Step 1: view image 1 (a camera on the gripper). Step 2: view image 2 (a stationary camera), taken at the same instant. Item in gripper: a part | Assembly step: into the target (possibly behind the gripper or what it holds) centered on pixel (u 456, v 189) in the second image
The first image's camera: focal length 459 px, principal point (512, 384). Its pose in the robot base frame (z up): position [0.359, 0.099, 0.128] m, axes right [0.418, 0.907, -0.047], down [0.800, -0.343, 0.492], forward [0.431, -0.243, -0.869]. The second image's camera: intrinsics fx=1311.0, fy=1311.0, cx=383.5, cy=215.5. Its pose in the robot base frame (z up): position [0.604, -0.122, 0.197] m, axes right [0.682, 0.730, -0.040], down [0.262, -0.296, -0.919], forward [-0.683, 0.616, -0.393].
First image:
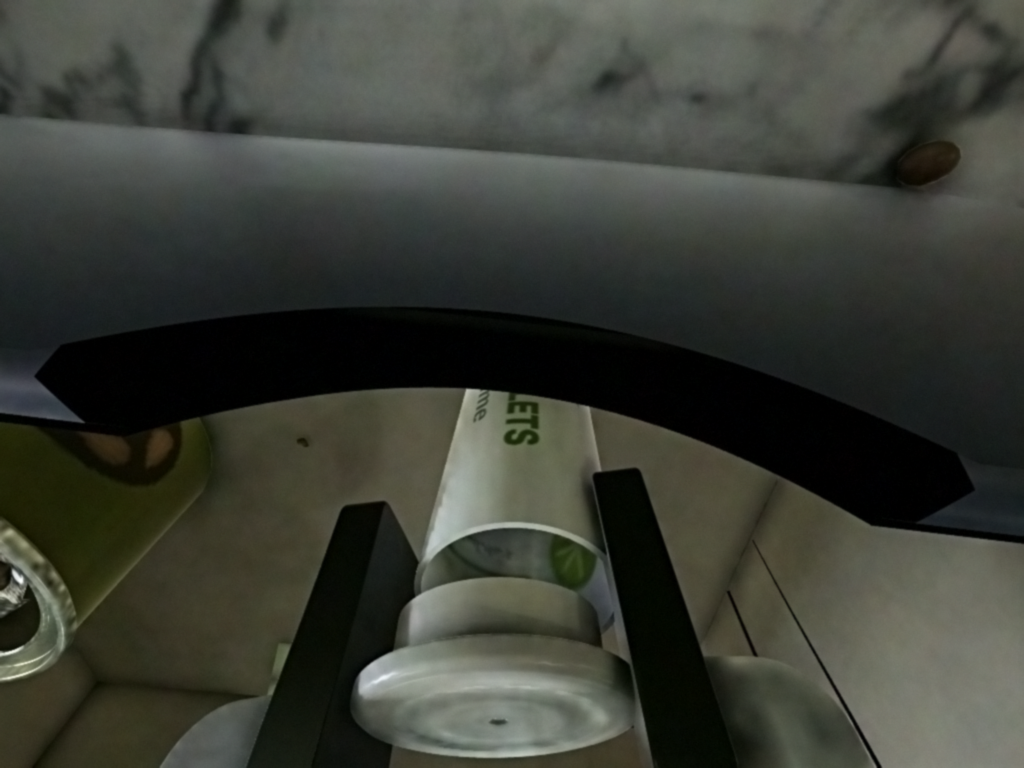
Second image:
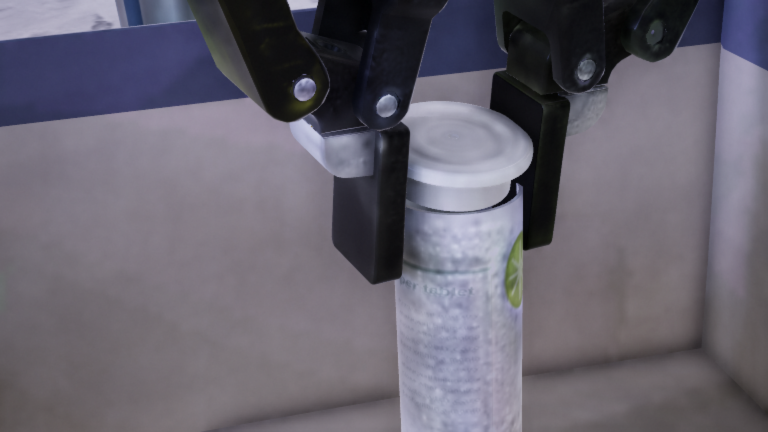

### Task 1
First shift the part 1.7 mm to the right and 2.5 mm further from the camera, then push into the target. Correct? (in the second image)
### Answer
Not yet. Swing the part's tail end 7 degrees to the left and 8 degrees further from the camera, pivoting on its leading end. Then make that move, and push it straight in.
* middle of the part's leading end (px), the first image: (498, 627)
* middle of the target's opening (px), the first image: (518, 597)
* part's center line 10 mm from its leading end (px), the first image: (498, 713)
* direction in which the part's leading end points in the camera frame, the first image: [-0.02, -0.64, 0.77]
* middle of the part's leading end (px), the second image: (448, 179)
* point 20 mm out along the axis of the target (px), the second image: (454, 104)
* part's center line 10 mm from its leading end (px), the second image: (453, 139)
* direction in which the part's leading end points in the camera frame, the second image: [-0.07, 0.85, 0.52]
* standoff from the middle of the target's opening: 3.4 mm
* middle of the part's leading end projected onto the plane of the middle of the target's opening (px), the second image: (449, 193)
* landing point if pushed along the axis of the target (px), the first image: (500, 604)
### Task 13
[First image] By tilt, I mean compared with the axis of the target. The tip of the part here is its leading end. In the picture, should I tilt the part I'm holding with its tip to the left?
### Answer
No
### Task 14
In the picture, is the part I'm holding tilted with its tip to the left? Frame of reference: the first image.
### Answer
Yes
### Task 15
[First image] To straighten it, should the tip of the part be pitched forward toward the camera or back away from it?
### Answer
The tip should be pitched back away from the camera.
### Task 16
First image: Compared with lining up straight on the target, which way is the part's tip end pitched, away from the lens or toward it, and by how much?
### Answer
Toward the lens, 10°
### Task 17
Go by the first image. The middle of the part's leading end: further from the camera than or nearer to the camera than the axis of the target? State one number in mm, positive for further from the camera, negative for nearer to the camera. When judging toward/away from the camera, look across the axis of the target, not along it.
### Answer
1.9
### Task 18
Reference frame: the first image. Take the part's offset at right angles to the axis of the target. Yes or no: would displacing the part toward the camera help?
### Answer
Yes
